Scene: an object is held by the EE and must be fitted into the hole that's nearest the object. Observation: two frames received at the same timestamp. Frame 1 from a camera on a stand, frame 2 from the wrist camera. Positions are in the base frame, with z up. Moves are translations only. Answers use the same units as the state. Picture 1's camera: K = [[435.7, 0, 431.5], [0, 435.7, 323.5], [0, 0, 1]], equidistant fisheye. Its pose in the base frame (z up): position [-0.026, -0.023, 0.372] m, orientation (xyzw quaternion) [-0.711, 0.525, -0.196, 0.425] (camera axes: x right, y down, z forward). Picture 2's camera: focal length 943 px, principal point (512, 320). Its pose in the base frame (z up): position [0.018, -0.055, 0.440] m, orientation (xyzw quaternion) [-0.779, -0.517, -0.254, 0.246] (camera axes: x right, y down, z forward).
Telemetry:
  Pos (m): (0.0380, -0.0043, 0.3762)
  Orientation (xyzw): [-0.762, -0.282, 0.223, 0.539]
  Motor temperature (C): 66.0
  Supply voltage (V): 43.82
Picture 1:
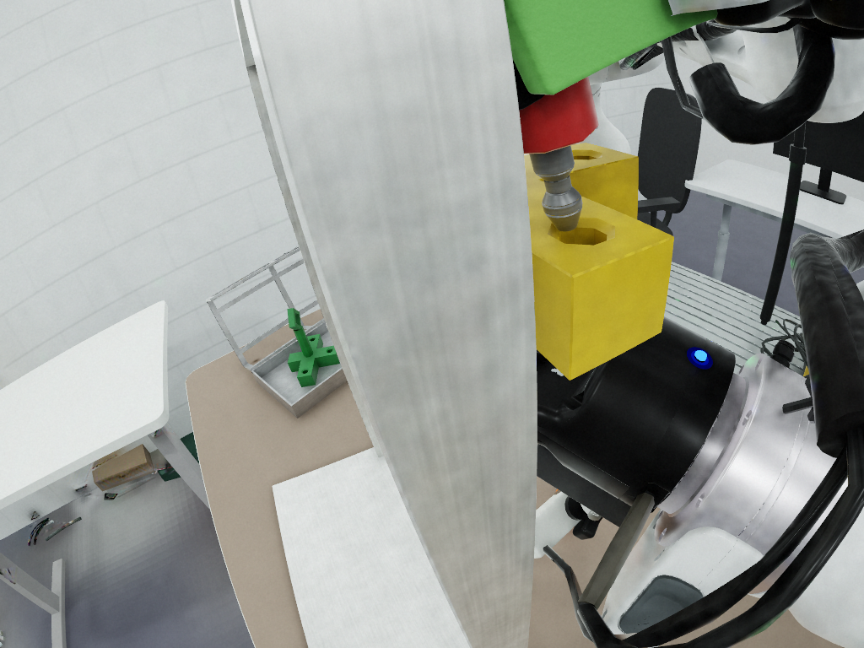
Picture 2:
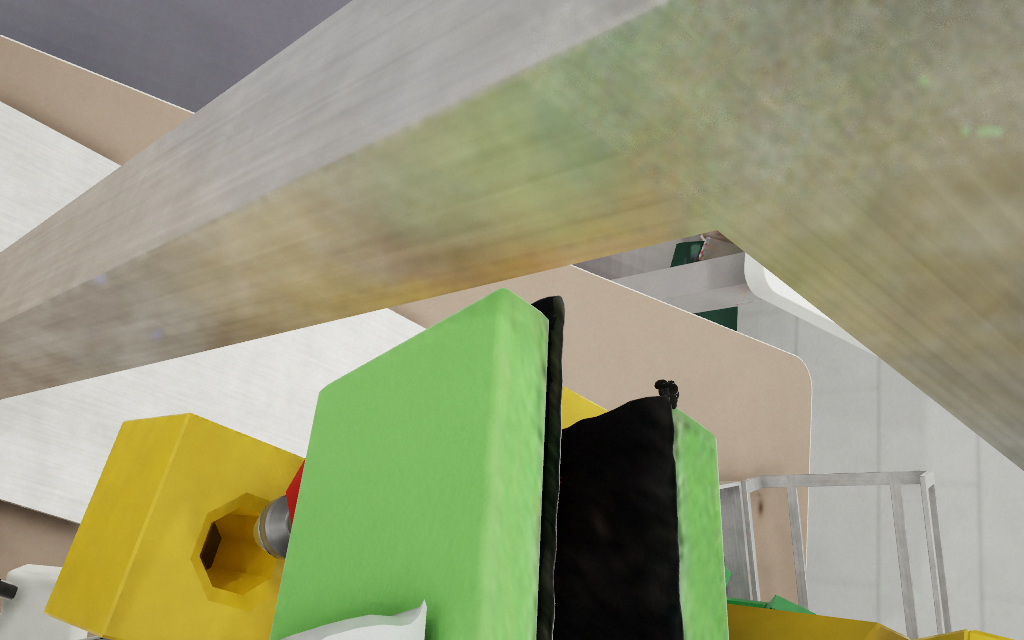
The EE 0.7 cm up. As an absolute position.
(0.0380, -0.0043, 0.3832)
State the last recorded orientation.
[-0.762, -0.282, 0.223, 0.539]
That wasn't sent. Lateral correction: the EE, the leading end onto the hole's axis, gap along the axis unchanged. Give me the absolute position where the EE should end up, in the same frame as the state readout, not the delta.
(0.0390, -0.0069, 0.3762)
